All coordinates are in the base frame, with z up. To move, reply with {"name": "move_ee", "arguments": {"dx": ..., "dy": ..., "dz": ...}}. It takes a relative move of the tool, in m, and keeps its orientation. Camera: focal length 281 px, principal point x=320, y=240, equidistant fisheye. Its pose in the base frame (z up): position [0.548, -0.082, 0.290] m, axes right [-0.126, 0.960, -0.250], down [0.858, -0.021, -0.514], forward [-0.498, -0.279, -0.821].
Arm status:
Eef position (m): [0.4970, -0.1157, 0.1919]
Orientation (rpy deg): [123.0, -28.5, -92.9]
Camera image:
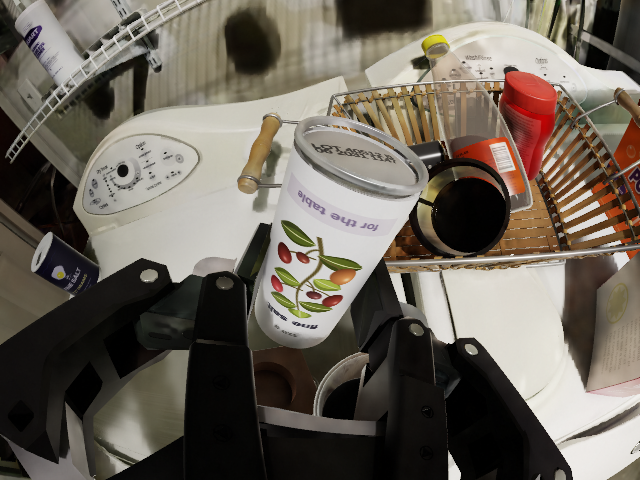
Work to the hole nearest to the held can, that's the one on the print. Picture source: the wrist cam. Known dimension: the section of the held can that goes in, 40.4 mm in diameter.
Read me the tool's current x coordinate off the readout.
0.4970 m

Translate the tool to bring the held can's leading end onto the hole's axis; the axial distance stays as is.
{"name": "move_ee", "arguments": {"dx": 0.0003, "dy": -0.0004, "dz": 0.0004}}
